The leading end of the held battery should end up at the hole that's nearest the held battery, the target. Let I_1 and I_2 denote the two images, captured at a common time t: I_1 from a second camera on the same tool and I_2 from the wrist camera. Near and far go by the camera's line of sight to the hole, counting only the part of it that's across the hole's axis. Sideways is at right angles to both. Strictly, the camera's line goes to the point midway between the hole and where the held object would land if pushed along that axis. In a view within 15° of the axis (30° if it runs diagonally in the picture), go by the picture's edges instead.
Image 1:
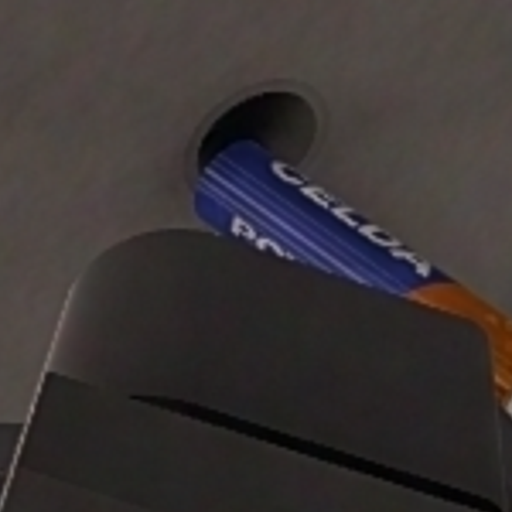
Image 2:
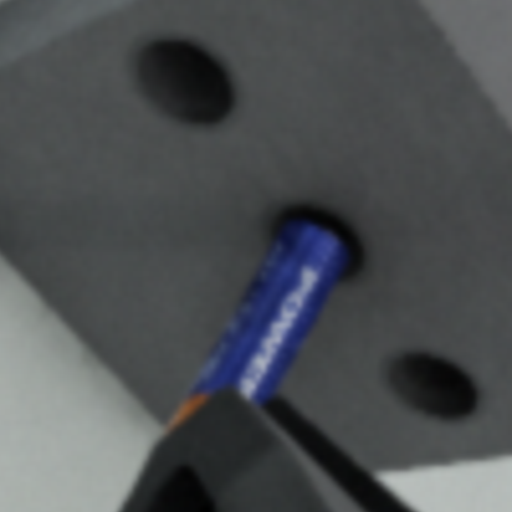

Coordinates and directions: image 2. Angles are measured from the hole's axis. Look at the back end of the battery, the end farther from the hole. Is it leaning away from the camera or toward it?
Away
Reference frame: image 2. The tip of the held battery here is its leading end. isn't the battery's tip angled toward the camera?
yes
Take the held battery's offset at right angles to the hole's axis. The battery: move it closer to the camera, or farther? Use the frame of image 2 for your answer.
Farther
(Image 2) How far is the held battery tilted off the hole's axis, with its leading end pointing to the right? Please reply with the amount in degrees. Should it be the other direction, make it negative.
0.1
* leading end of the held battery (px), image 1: [223, 178]
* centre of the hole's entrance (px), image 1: [257, 144]
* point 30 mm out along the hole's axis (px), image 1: [384, 327]
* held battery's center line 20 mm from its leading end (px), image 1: [357, 272]
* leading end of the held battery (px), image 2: [319, 236]
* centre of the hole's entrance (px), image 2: [316, 243]
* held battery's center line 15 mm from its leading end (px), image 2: [269, 327]
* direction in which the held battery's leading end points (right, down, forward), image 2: [0.47, -0.83, 0.31]
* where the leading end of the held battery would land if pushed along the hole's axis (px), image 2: [327, 222]
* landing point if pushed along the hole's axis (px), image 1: [212, 160]
